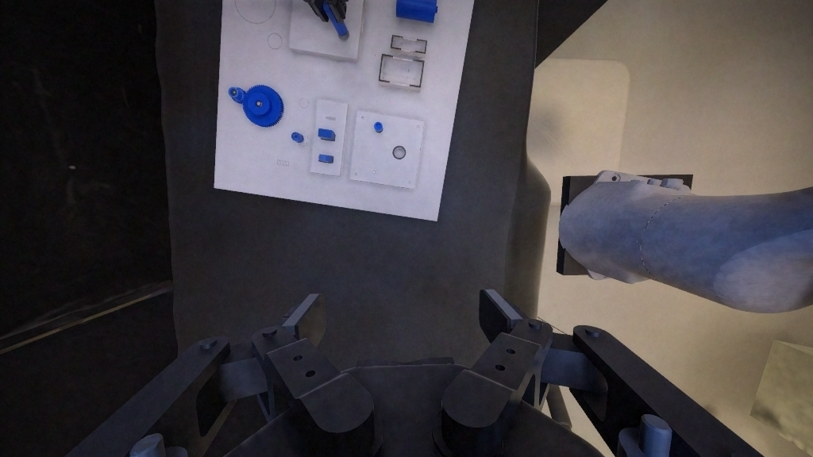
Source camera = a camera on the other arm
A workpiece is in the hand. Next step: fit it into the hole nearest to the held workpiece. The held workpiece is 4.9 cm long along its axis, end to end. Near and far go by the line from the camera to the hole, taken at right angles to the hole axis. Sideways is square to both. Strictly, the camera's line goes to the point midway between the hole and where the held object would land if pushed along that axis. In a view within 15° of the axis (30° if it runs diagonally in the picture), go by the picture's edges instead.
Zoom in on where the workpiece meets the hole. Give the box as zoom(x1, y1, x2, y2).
zoom(290, 0, 390, 100)
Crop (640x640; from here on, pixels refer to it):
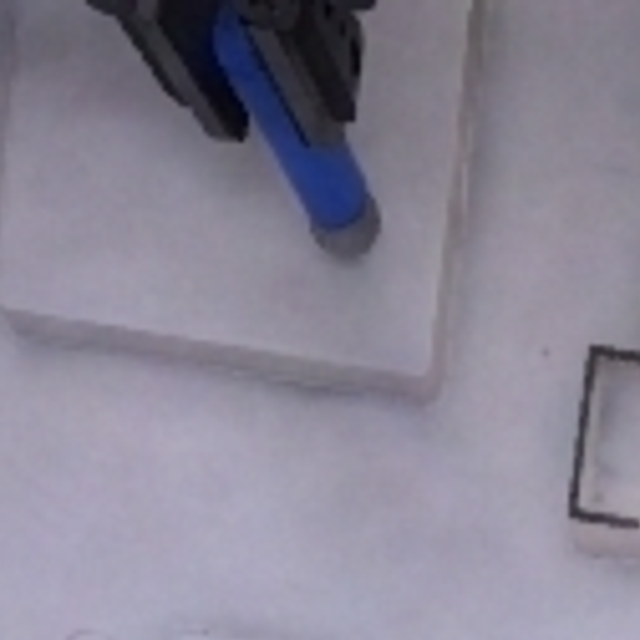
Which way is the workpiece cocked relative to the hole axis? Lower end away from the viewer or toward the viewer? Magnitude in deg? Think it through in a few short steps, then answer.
If it were straight, the workpiece would be seen about 31° from end-on
It's seen about 36° from end-on
Its rear end leans 36 - 31 = 5° away from the viewer, so its lower end points toward the viewer
Final answer: Toward, 5°
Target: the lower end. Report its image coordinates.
[335, 195]
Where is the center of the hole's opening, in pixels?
[344, 219]
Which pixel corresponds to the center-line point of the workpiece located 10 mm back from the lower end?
[320, 166]
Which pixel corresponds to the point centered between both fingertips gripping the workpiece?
[270, 75]
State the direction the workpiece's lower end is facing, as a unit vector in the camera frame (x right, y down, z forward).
[0.11, -0.09, 0.99]
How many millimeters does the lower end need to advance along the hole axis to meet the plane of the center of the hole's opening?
9.3 mm
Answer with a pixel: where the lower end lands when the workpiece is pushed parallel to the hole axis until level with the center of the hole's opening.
[345, 219]
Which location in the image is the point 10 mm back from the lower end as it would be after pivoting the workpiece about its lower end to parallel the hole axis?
[325, 168]
